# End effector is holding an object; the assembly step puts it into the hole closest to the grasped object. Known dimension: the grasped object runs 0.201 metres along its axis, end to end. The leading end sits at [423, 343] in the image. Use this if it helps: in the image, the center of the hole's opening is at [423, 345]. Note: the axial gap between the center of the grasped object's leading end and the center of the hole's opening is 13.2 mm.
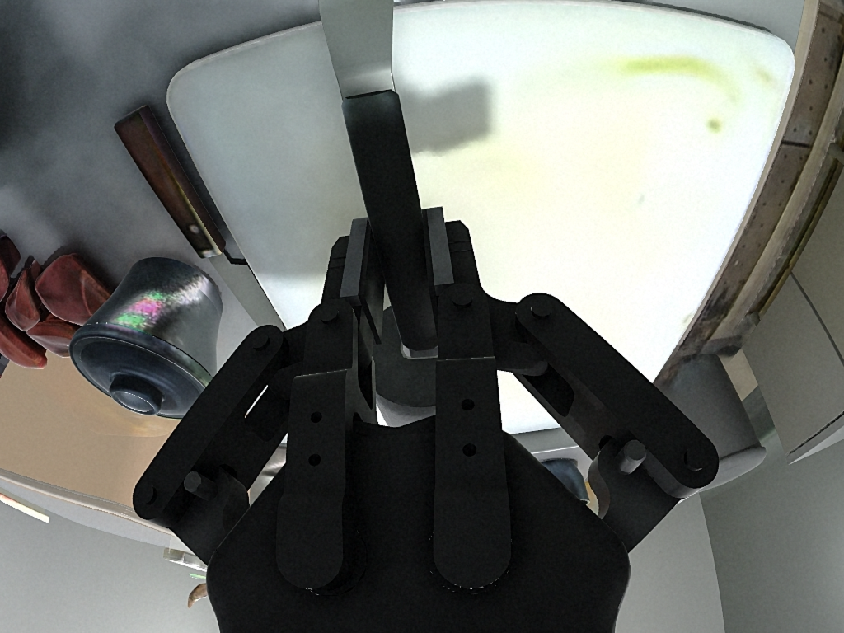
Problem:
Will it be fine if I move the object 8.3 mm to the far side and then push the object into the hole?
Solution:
Not yet. Swing the object's tail end 4.1° to the near side, pivoting on its leading end. Then make that move, and slide it straight in.
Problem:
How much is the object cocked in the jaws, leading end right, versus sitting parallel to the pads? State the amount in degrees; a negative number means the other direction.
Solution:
0.4
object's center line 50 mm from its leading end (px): [402, 248]
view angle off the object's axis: 39.3°
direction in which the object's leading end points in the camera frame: [0.14, 0.67, 0.73]
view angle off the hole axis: 34.9°
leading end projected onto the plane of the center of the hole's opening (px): [427, 360]
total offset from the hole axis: 8.3 mm
